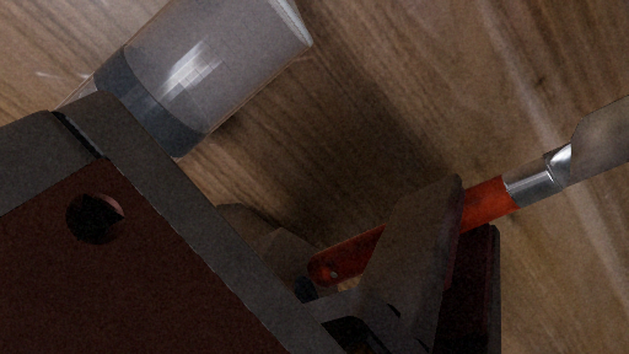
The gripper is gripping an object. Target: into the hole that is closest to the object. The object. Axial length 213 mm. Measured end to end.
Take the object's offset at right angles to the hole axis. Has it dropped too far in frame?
No
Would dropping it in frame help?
Yes
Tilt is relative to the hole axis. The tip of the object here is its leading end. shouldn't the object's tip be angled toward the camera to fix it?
yes
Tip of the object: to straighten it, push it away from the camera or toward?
Toward
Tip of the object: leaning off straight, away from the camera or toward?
Away
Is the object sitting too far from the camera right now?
Yes
